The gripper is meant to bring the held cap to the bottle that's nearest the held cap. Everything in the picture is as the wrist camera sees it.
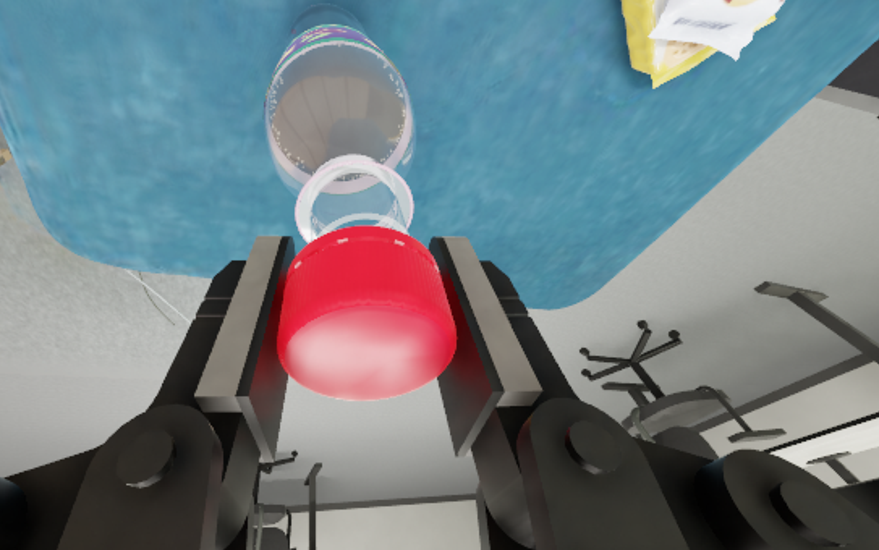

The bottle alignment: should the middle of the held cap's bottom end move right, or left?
right

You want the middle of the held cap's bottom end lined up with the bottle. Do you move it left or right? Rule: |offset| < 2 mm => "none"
none

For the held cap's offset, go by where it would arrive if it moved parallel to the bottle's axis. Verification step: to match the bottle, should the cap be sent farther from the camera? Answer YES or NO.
YES

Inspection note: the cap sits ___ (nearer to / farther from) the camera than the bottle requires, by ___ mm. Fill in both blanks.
Nearer to, 4 mm

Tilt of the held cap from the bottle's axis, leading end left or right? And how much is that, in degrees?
right, 3 degrees

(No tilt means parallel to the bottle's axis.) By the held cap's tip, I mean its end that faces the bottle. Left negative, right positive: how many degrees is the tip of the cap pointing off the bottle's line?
3°

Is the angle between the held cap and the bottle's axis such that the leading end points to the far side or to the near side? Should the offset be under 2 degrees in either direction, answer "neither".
far side

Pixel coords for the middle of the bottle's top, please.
(362, 255)

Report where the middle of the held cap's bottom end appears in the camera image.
(363, 288)

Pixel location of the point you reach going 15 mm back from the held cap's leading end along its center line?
(367, 351)

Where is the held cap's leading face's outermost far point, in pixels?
(370, 334)

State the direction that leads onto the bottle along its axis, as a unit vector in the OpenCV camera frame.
[-0.11, -0.68, 0.72]

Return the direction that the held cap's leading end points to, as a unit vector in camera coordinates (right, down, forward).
[-0.05, -0.65, 0.76]

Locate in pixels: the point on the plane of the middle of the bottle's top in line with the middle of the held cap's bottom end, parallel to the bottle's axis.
(356, 242)

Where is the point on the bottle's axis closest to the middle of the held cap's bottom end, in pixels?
(369, 300)
